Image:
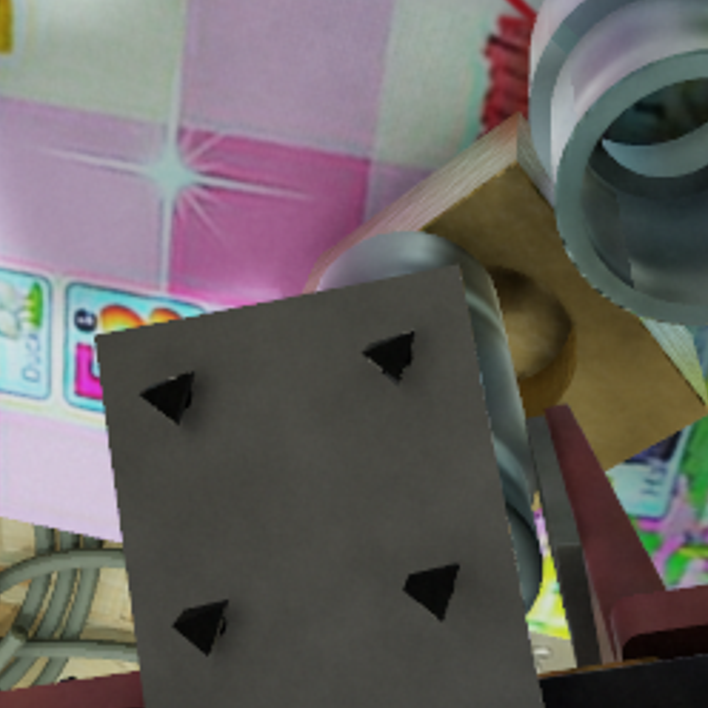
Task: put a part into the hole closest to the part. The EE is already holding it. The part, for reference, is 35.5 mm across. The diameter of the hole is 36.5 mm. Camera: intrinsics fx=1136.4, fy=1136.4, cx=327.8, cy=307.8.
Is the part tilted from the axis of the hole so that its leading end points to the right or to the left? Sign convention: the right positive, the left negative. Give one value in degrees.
-8

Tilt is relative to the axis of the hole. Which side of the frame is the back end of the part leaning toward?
Right

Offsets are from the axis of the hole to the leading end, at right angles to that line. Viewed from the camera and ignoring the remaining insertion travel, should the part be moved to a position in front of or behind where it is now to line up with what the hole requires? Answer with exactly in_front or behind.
behind

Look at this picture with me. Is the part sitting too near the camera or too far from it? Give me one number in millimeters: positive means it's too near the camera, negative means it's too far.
+6.2 mm
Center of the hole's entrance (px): (481, 351)
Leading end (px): (404, 317)
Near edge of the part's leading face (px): (417, 231)
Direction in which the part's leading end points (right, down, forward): [0.03, -0.46, 0.89]
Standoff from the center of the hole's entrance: 3.1 mm
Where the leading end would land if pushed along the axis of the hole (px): (406, 310)
